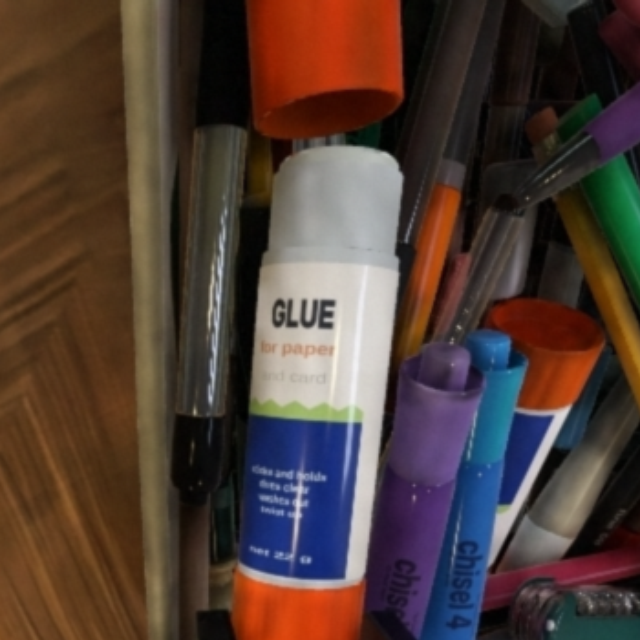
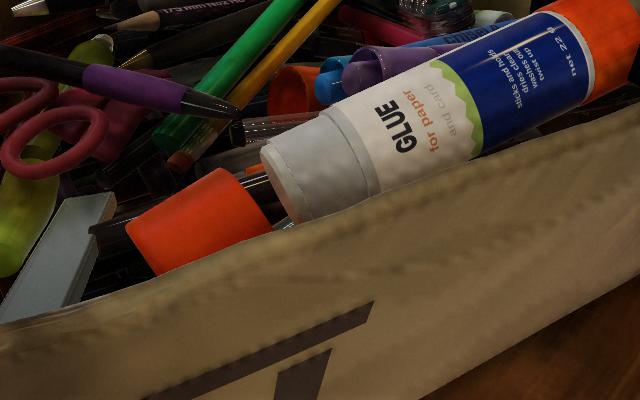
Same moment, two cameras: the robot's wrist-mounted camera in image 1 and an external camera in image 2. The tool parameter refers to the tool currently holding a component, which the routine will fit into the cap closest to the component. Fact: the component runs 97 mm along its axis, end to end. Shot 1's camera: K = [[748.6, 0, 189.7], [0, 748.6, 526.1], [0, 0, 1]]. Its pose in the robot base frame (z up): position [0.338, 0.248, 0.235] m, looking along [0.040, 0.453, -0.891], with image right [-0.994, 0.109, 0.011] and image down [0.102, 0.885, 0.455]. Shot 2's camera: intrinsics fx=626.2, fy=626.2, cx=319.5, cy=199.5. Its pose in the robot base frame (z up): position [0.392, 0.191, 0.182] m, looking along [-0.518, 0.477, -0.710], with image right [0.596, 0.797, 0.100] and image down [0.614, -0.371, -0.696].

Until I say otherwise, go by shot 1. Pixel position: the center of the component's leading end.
(338, 162)

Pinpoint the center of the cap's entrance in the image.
(327, 115)

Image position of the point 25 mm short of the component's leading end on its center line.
(328, 298)

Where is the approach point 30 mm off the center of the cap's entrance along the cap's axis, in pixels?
(338, 281)

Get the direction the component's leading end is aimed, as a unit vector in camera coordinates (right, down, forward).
[0.05, -0.98, -0.17]

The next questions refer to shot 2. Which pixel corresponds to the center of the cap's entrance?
(253, 216)

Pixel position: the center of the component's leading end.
(279, 191)

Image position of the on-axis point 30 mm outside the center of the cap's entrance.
(354, 148)

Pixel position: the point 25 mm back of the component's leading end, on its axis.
(370, 144)

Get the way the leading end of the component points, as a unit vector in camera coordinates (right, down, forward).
[-0.87, 0.46, -0.16]

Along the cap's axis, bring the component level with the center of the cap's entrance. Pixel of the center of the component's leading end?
(249, 211)

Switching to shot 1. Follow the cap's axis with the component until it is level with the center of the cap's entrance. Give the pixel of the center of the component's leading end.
(335, 113)

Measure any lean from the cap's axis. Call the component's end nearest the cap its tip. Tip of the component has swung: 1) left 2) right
2

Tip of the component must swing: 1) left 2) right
1

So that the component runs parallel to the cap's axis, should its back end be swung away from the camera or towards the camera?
away

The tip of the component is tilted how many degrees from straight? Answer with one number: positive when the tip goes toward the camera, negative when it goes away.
-3°

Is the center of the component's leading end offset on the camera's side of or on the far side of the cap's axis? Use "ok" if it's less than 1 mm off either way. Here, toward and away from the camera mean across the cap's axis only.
ok
